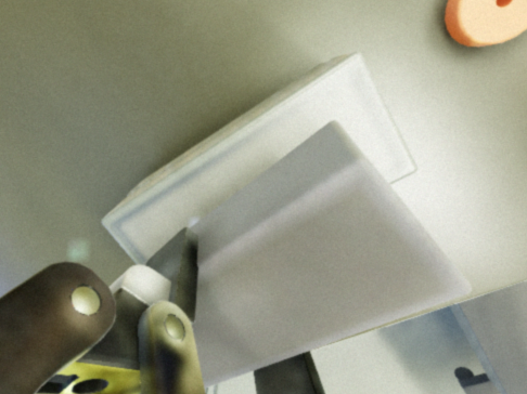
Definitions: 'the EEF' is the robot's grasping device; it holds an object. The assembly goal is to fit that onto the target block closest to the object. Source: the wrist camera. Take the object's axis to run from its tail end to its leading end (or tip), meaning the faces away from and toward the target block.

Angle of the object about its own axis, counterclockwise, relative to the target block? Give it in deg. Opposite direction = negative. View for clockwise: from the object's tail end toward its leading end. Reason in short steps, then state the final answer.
Across its leading end, its midline runs from [189, 226] to [273, 297]
Matched to the target block, that would run from [197, 221] to [265, 300]
So it's rolled about 9° counterclockwise
Answer: 9
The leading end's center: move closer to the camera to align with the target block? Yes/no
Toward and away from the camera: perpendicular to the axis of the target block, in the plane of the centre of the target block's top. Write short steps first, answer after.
Leading end at [233, 264], target block at [240, 199]
Gap along the axis ≈ 11.1 mm
Pushed straight on, it lands at [235, 249]
Its miss has a component of 50.3 px farther from the camera
Scale that way ≈ 2.04 px/mm
Offset = 50.3 / 2.04 = 24.7 mm
Answer: yes
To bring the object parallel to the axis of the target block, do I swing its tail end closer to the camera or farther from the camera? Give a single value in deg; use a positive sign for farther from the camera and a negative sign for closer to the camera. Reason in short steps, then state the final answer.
Leading end at [233, 264]
20 mm back along its center line: [229, 304]
If it were straight, that would be at [230, 297]
The difference has a component of 7.7 px farther from the camera
At about 2.23 px/mm, that's 7.7 / 2.23 = 3.5 mm
Its tail end leans asin(3.5 / 20) = 10° that way, so its leading end points closer to the camera
Answer: -10
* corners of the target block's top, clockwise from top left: [98, 221], [360, 47], [422, 171], [163, 298]
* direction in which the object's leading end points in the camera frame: [0.15, -0.51, 0.85]
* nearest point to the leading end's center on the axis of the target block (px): [239, 210]
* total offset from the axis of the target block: 24.7 mm
